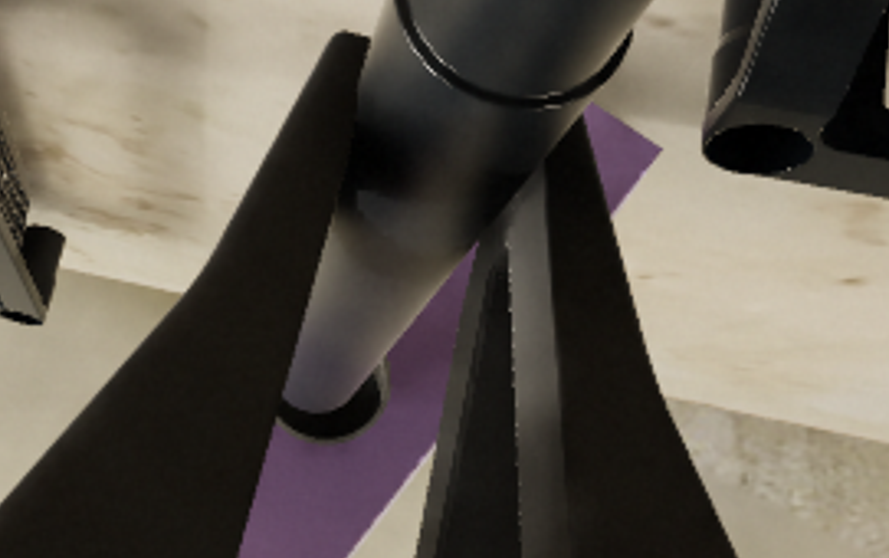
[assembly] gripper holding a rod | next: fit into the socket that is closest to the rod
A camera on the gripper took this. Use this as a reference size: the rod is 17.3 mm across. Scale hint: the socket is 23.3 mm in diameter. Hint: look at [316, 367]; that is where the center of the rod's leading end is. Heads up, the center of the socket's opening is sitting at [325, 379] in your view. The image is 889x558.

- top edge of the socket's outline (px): [325, 321]
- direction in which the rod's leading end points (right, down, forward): [-0.11, 0.26, 0.96]

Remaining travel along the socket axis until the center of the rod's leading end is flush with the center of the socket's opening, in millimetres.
Unclear from nearly end-on: about 0 to 14 mm. A look from the side would settle it.
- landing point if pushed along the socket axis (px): [316, 375]
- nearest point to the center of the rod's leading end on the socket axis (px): [326, 371]

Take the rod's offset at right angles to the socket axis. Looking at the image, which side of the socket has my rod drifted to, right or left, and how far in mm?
Left, 2 mm

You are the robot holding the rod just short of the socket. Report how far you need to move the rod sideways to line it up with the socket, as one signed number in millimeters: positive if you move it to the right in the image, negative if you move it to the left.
+2 mm

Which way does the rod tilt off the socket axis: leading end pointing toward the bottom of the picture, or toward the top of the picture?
up

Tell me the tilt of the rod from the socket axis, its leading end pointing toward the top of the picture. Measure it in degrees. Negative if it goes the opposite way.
3

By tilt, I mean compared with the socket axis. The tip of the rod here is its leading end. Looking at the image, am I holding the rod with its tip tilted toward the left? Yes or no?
Yes

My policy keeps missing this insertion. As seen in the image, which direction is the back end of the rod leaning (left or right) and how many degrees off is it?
Right, 7 degrees
